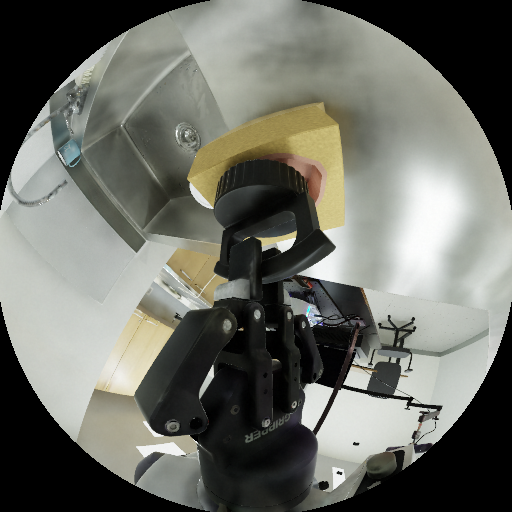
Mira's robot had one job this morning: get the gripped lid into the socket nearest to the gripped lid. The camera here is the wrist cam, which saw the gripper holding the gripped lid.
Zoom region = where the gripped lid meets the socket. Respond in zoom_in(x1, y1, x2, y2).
zoom_in(130, 100, 350, 320)
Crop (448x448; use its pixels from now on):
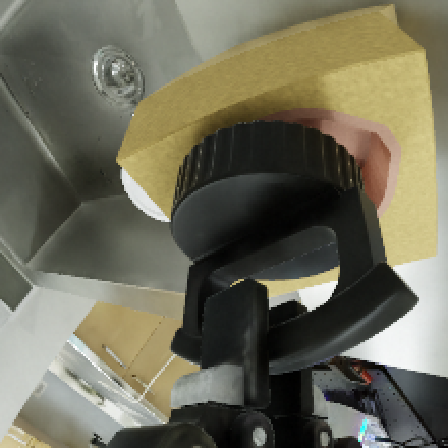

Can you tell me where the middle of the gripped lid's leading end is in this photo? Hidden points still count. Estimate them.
[270, 190]

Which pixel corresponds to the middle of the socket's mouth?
[303, 193]

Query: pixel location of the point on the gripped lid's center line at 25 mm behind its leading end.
[269, 247]

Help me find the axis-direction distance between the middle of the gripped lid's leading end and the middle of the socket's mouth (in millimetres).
6.9

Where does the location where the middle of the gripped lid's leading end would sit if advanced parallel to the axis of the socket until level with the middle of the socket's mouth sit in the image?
[269, 178]

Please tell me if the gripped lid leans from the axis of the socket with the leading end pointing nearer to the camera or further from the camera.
Nearer

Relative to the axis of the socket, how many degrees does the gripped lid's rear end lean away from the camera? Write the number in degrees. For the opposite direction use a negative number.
8

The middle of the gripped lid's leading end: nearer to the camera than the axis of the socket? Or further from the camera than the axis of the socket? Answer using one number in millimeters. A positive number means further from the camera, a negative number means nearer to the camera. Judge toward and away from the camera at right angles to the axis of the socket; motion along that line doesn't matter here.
-10.1

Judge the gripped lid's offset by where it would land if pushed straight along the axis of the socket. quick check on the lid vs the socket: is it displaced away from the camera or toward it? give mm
toward the camera, 10.1 mm

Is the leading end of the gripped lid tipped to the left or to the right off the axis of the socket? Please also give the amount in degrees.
6° right

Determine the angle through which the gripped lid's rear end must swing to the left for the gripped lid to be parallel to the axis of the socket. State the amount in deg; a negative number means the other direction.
-6
